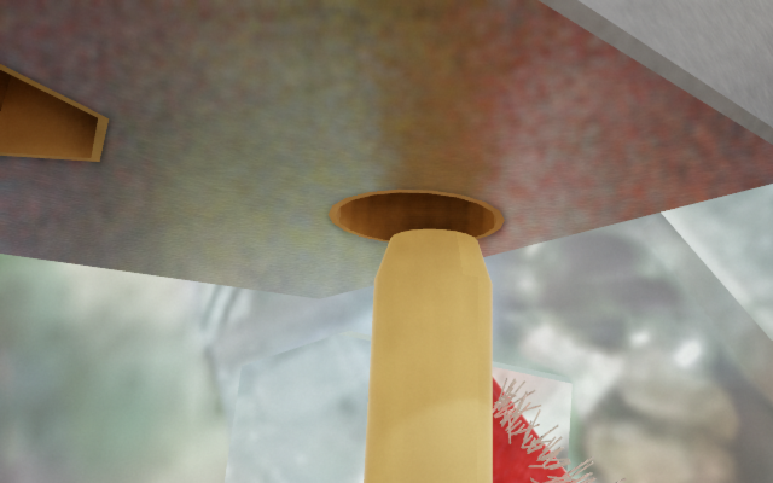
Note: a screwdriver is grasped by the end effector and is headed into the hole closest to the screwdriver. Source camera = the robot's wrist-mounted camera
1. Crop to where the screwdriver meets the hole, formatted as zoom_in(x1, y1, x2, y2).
zoom_in(180, 43, 620, 483)
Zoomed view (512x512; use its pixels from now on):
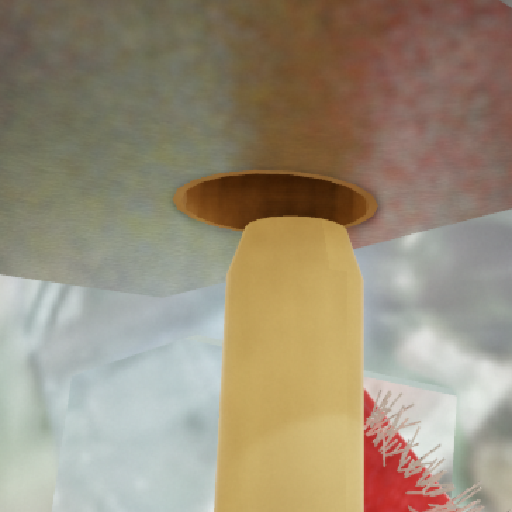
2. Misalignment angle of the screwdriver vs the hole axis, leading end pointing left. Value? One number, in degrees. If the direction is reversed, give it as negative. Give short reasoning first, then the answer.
Leading end at (295, 230)
20 mm back along its center line: (290, 444)
If it were straight, that would be at (289, 444)
The difference has a component of 0.2 px right
At about 11.14 px/mm, that's 0.2 / 11.14 = 0.0 mm
Its rear end leans asin(0.0 / 20) = 0° that way
So: 0
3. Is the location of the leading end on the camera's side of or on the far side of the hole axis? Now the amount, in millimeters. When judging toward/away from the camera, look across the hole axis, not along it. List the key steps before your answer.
Leading end at (295, 230), hole at (274, 207)
Gap along the axis ≈ 0.9 mm
Pushed straight in, it lands at (295, 221)
Its miss has a component of 13.4 px away from the camera
Scale that way ≈ 3.11 px/mm
Offset = 13.4 / 3.11 = 4.3 mm
So: 4.3 mm to the far side
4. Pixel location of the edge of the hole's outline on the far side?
(275, 232)
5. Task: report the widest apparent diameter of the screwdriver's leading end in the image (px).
111
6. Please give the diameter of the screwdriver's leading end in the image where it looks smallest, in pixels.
29
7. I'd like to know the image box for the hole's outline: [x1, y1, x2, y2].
[182, 174, 367, 232]
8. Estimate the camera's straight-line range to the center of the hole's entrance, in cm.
5.5 cm
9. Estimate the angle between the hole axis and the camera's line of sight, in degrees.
72
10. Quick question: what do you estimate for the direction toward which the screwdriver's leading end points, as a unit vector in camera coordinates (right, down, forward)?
[0.05, -0.96, 0.26]
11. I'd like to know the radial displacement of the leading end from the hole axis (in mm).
4.8
